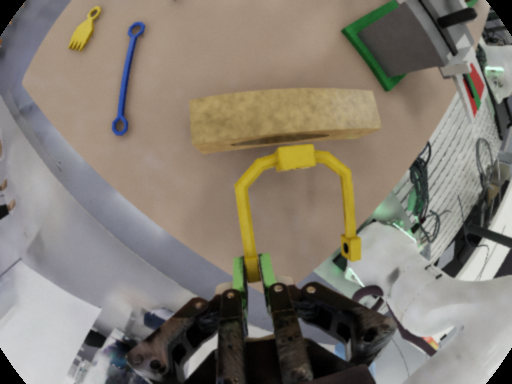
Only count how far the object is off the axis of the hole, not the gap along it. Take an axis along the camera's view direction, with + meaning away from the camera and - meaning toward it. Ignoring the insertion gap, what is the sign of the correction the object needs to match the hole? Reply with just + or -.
+

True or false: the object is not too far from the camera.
True

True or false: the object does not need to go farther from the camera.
False

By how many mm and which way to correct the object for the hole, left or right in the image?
7 mm left

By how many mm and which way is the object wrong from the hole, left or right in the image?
7 mm right

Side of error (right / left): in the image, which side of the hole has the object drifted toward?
Right
